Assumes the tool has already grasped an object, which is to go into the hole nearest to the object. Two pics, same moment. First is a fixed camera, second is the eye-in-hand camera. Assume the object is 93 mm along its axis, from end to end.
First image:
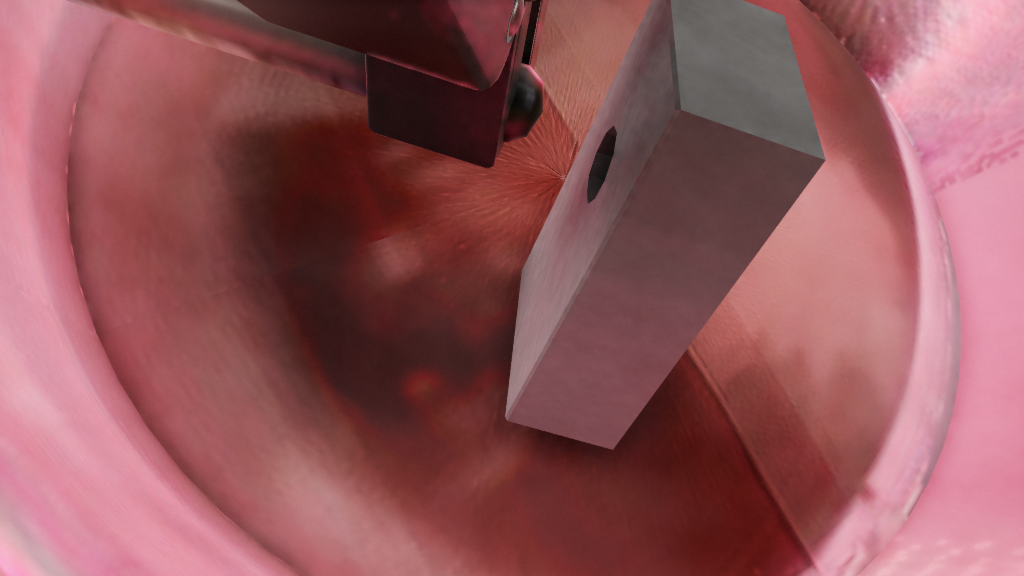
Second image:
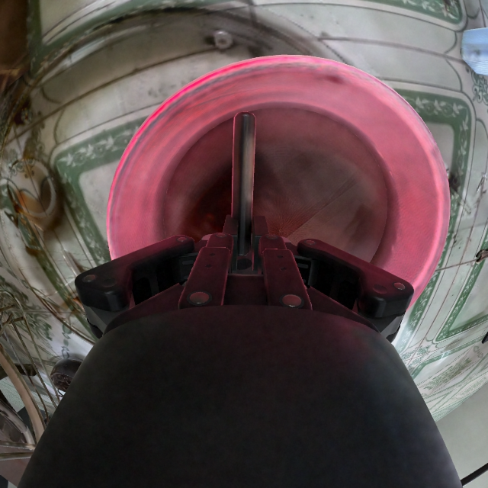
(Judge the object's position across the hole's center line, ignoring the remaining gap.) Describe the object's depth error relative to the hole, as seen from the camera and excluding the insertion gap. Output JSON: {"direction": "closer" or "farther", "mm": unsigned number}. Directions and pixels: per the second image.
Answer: {"direction": "closer", "mm": 8}
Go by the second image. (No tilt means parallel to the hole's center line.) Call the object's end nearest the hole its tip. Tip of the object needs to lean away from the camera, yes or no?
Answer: Yes
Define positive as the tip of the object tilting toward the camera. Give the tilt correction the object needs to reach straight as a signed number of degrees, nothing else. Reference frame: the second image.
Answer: -9
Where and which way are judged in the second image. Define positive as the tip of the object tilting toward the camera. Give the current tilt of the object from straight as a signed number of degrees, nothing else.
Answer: 9
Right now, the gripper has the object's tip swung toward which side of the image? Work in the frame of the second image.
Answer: Left
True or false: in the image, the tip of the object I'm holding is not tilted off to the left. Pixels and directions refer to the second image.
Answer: False
